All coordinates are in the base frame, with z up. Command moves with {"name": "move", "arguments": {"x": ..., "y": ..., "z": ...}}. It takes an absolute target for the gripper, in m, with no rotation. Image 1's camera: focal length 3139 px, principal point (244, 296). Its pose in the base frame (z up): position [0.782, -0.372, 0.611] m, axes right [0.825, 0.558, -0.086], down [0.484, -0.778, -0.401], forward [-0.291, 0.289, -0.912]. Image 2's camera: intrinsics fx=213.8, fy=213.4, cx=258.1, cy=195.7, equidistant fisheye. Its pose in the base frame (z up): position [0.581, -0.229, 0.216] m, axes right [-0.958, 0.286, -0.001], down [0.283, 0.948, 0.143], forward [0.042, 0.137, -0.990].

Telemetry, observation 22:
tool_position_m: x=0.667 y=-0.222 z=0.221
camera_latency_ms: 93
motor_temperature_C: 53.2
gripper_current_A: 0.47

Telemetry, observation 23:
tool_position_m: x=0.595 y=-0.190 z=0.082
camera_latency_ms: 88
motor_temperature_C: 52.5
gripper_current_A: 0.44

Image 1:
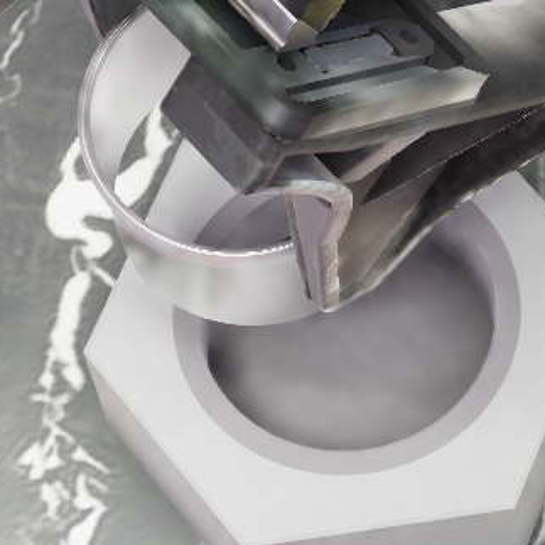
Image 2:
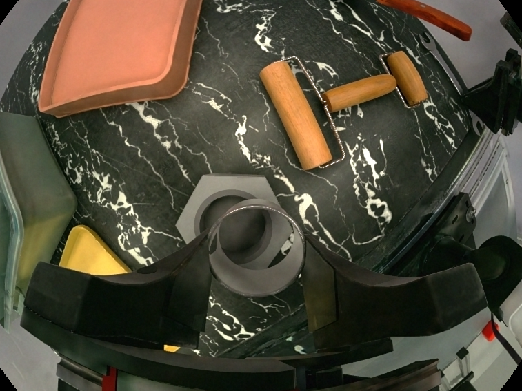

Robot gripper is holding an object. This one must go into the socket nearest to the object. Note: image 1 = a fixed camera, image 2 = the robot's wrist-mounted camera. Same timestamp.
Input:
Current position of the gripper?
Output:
x=0.595 y=-0.190 z=0.082
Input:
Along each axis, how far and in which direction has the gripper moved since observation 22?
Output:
x=-0.072 y=0.032 z=-0.139
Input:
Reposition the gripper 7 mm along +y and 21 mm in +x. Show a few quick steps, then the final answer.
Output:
Now at x=0.595 y=-0.190 z=0.082
Move by x=0.021 y=0.007 z=0.000
x: 0.595 + 0.021 = 0.616
y: -0.190 + 0.007 = -0.183
z: 0.082 + 0.000 = 0.082
So: {"name": "move", "arguments": {"x": 0.616, "y": -0.183, "z": 0.082}}
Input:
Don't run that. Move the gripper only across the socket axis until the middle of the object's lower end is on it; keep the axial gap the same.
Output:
{"name": "move", "arguments": {"x": 0.616, "y": -0.194, "z": 0.082}}
